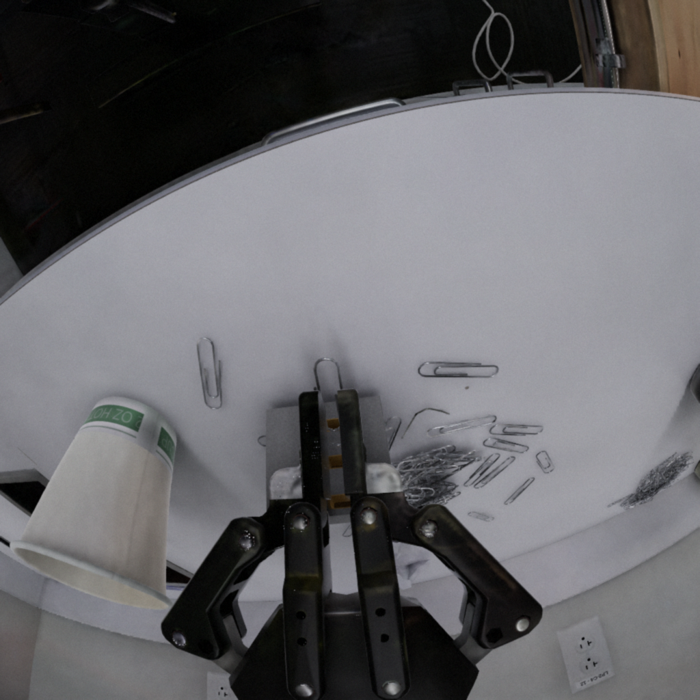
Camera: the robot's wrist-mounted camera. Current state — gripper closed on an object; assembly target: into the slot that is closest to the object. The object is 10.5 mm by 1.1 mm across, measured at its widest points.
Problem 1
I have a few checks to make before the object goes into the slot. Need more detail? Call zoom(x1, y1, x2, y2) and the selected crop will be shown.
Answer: zoom(280, 370, 390, 480)
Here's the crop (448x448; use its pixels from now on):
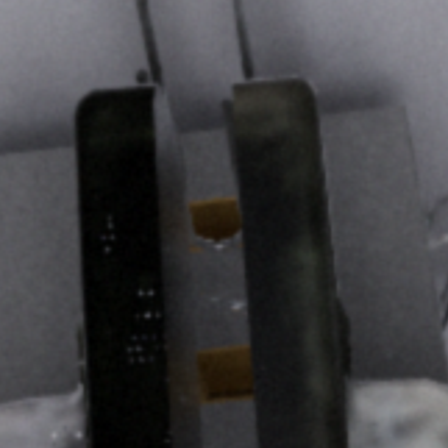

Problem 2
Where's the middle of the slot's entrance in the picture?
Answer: (255, 371)

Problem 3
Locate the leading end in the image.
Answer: (239, 308)

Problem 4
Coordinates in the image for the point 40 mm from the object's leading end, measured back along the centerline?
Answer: (188, 32)

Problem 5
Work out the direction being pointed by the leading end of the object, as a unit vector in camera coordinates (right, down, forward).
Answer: [0.09, 0.78, 0.62]

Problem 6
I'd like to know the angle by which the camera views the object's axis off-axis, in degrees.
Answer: 37 deg

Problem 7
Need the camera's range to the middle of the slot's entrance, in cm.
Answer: 16.7 cm

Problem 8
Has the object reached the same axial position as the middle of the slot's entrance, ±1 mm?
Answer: No

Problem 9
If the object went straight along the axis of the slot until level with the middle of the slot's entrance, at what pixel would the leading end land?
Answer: (252, 349)

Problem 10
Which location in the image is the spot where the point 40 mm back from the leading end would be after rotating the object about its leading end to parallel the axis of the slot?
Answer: (185, 132)

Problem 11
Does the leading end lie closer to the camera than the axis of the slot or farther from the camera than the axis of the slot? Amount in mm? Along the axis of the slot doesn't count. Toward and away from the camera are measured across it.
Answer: Farther, 3 mm

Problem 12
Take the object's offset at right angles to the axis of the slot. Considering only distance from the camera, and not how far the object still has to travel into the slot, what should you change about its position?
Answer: Move it closer to the camera

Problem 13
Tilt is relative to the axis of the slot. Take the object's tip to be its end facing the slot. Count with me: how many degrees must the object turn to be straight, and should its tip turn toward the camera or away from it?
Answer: 15 degrees, away from the camera.

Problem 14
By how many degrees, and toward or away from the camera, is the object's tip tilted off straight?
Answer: 15 degrees, toward the camera.

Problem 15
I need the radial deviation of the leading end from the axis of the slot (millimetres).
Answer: 3 mm
